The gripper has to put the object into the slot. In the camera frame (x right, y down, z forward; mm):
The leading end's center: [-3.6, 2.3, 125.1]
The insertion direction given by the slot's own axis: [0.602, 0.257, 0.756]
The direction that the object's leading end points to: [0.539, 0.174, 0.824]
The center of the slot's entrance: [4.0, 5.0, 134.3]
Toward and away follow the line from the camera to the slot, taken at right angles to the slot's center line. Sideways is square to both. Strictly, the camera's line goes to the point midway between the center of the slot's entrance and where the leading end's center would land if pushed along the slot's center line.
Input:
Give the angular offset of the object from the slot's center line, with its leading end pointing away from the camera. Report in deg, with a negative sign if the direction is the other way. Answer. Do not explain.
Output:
6
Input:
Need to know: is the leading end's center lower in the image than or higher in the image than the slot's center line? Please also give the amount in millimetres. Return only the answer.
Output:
lower, 0.5 mm
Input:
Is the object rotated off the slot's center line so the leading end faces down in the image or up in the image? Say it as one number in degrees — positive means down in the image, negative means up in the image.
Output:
-3
